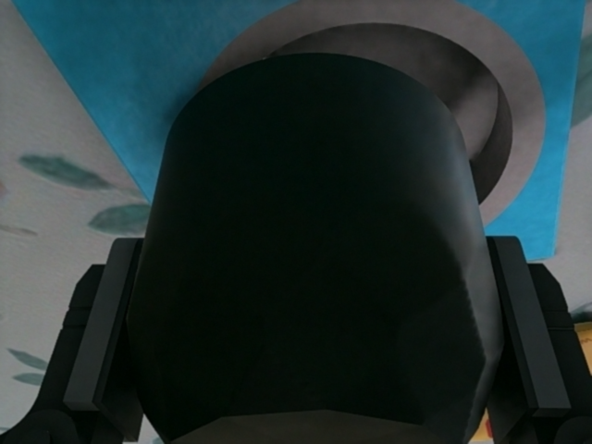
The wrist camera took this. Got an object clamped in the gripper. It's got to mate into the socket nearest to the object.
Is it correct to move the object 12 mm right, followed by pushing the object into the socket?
Not yet. Swing the object's back end 2.9 degrees closer to the camera, pivoting on its leading end. Then make that move, and push it straight in.
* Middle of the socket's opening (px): (360, 161)
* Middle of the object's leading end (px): (313, 185)
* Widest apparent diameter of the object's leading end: 303 px
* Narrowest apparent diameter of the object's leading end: 216 px
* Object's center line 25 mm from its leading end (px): (313, 264)
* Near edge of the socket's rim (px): (362, 22)
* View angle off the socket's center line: 40.6 degrees
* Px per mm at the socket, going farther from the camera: 2.9
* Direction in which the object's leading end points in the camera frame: [0.02, -0.76, 0.64]
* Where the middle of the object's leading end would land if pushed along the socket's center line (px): (314, 162)
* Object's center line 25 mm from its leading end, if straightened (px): (312, 261)
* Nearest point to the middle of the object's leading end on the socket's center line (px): (362, 184)
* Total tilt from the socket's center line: 2.9 degrees
